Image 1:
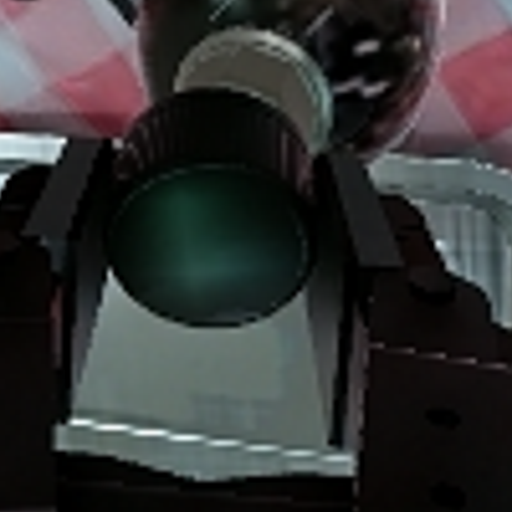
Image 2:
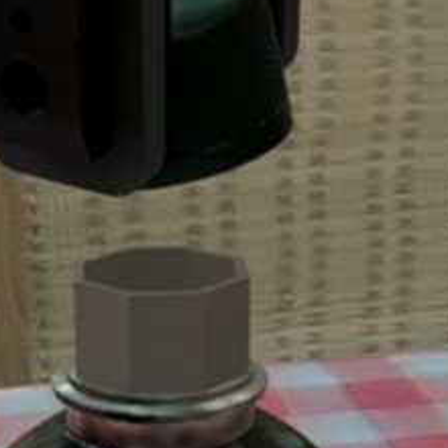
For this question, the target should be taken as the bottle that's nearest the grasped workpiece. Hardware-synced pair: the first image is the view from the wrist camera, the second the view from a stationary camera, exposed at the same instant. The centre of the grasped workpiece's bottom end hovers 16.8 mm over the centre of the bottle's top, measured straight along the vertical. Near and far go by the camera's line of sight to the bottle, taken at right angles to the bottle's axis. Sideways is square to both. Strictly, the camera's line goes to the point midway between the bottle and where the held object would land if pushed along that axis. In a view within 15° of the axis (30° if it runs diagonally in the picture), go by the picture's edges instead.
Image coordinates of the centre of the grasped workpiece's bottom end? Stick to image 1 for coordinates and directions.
(213, 171)
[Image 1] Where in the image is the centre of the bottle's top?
(233, 143)
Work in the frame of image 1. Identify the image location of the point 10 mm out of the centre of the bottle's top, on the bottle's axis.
(220, 171)
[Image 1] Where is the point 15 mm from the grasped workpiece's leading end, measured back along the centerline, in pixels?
(210, 239)
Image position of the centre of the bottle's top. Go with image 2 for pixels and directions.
(159, 268)
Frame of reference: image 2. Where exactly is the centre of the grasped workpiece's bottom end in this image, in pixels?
(180, 146)
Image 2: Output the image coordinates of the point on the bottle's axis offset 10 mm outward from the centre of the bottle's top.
(158, 195)
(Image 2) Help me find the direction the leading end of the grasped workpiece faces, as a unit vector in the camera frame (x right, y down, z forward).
[0.19, 0.89, 0.42]
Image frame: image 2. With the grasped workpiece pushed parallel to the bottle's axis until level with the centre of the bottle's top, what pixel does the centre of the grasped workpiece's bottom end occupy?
(181, 273)
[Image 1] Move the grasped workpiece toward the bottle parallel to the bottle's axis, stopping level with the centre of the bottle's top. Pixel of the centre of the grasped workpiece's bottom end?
(237, 124)
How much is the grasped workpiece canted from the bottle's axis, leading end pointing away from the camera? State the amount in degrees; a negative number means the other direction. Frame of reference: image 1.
-4
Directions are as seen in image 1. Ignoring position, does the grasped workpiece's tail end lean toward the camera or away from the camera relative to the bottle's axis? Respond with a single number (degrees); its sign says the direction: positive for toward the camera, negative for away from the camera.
-4
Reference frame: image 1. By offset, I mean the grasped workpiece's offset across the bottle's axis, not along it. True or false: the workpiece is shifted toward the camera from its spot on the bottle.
True
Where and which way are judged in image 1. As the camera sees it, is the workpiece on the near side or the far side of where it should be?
the near side
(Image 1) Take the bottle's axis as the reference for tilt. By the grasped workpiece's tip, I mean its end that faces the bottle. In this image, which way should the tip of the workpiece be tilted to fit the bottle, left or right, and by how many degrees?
Right, 14 degrees
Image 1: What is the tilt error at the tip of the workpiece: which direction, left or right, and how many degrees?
Left, 14°
